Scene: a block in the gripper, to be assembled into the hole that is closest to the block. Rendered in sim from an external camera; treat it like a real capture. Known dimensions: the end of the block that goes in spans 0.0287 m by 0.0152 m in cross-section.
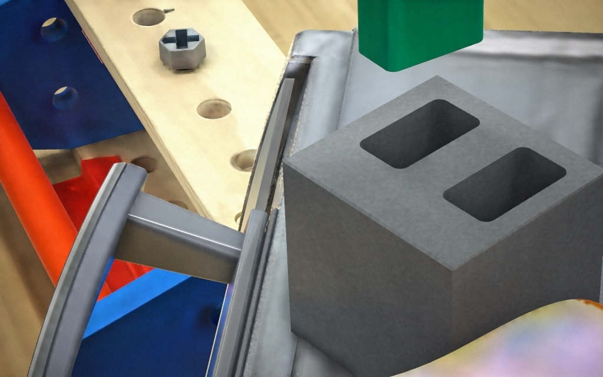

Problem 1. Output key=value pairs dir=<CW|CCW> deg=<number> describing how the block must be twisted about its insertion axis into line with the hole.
dir=CCW deg=8
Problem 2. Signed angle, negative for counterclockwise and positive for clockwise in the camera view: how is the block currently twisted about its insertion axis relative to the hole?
8°
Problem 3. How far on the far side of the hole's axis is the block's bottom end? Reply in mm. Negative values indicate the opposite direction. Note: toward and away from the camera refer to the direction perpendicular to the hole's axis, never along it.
0.0
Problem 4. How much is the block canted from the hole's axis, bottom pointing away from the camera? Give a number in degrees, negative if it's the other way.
-5
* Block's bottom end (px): (421, 45)
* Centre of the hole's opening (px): (420, 133)
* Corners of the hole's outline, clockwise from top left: (355, 144), (439, 96), (484, 122), (399, 171)
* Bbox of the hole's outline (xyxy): [355, 96, 484, 171]
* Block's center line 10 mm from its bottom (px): (420, 8)
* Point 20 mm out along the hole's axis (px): (420, 66)
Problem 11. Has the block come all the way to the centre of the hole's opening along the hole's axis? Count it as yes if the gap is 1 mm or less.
No
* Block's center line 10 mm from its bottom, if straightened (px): (421, 10)
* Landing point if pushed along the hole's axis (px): (420, 133)
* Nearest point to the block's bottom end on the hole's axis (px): (420, 45)
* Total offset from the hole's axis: 0.2 mm
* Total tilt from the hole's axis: 5°
